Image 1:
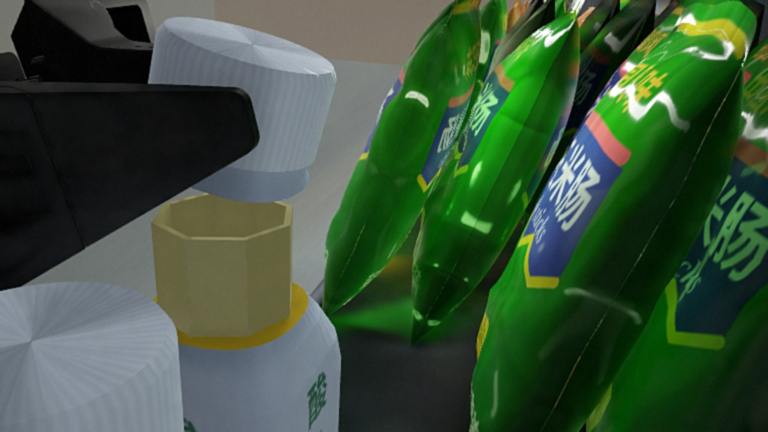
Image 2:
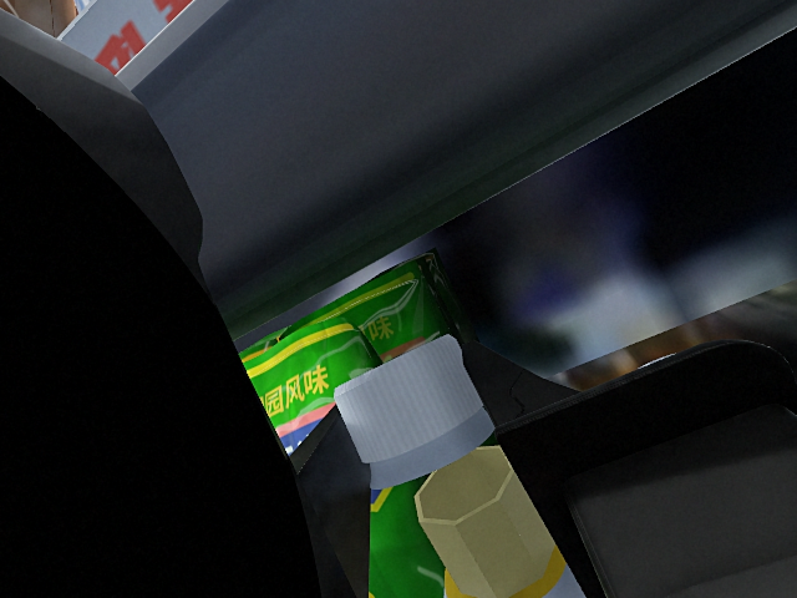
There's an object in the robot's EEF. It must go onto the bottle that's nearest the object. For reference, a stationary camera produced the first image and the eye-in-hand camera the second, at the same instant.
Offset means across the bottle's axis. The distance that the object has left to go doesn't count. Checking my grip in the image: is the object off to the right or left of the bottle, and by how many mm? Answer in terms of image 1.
Right, 0.7 mm
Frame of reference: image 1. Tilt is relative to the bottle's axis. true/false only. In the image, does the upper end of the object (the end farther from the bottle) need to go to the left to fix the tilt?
true
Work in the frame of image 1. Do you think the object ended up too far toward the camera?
No
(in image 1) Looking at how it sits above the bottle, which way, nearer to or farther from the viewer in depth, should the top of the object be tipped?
Away from the viewer
